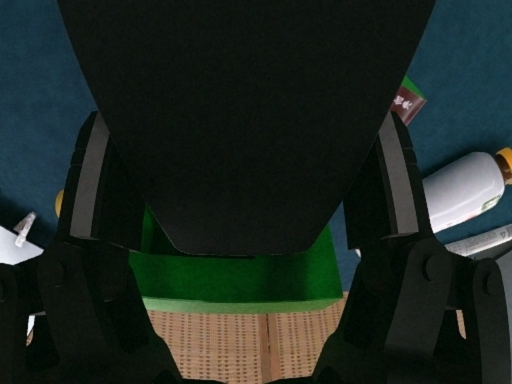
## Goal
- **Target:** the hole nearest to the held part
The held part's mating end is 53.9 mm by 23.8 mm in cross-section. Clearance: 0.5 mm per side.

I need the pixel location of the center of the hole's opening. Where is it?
[201, 231]
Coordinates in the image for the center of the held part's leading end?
[243, 229]
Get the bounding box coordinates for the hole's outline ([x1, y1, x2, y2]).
[137, 204, 264, 259]
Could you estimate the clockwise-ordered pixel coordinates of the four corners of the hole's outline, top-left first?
[146, 204], [260, 211], [264, 259], [137, 252]
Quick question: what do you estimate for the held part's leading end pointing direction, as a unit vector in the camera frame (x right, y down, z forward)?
[-0.04, 0.55, 0.84]
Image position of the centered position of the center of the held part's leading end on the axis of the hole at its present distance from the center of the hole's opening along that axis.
[201, 222]
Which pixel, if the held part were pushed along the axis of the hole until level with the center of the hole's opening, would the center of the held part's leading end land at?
[240, 238]
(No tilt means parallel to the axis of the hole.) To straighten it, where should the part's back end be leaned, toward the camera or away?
It should be leaned away from the camera.
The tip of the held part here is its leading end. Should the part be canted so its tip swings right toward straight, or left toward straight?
Left
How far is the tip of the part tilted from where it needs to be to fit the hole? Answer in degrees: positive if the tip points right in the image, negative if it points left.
+8°
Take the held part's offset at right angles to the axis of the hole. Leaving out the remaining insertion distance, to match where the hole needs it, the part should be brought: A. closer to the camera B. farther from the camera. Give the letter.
B
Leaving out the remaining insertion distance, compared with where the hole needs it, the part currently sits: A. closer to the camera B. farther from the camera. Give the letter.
A
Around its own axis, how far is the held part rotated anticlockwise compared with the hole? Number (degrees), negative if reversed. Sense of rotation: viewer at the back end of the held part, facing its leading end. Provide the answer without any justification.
-1
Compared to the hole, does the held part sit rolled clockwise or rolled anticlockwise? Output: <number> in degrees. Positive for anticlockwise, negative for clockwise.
-1
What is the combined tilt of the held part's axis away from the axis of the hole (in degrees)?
9
